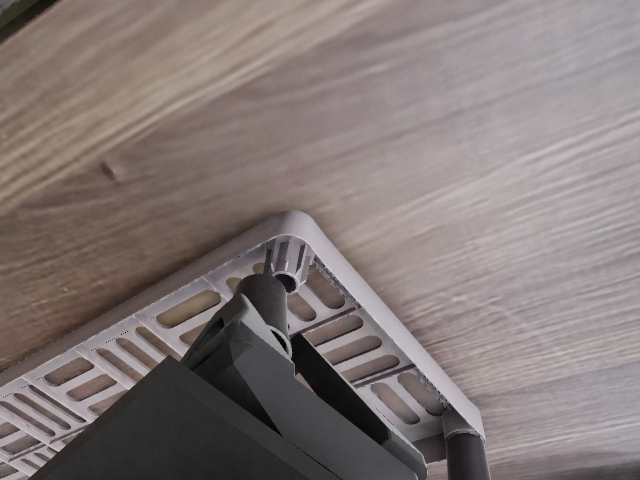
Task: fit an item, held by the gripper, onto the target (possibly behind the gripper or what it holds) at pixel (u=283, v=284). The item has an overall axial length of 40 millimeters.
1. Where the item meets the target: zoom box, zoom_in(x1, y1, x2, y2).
zoom_in(210, 240, 330, 360)
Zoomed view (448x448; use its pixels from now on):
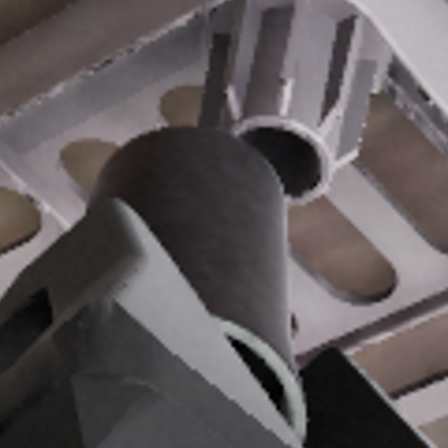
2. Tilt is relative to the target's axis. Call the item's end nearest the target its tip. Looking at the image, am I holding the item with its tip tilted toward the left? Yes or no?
Yes
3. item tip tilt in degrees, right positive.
-5
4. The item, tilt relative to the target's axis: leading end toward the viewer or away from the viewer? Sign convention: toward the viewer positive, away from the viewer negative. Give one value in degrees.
-12
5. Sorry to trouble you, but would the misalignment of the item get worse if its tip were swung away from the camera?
Yes
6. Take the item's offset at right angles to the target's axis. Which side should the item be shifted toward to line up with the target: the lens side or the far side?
the lens side
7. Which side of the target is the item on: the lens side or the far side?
the far side
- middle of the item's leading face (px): [189, 202]
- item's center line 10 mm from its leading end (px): [183, 251]
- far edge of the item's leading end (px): [172, 281]
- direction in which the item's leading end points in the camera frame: [-0.04, -0.46, 0.89]
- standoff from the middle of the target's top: 4.9 mm
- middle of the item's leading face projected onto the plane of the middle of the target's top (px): [196, 173]
